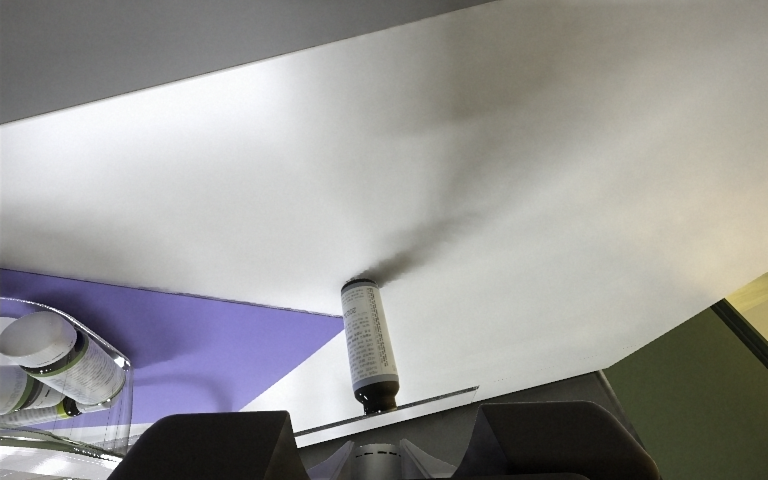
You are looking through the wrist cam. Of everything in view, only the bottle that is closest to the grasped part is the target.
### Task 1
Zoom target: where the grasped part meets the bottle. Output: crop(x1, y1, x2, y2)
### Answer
crop(310, 350, 440, 480)
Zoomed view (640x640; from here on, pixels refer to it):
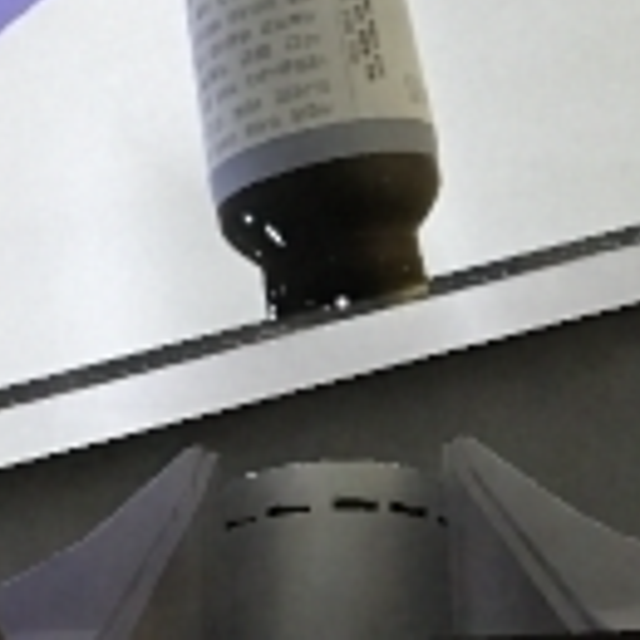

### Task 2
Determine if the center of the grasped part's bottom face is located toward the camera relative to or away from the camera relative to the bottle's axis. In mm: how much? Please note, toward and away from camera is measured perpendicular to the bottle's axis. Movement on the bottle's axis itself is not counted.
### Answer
Can't tell exactly from this view: somewhere between 7.0 mm toward and 5.0 mm away. A closer look or another angle would help.

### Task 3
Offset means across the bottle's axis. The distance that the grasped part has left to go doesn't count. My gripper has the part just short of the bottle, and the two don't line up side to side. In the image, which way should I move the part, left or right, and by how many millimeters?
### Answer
Right, 4.6 mm

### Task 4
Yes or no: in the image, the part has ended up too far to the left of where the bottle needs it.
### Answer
Yes

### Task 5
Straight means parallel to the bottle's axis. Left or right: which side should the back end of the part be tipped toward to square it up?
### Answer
Right

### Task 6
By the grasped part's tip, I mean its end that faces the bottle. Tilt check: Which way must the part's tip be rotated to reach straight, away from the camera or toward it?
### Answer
The tip must be rotated 10° toward the camera.

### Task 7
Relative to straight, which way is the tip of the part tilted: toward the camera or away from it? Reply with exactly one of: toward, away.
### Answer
away

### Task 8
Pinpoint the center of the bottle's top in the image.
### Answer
(349, 304)

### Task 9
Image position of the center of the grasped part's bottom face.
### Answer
(331, 495)

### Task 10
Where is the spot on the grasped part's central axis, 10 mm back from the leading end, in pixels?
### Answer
(334, 631)

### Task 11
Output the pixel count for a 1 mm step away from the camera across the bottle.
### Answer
1.8

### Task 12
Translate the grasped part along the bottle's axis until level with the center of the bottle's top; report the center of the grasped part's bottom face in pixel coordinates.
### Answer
(302, 311)
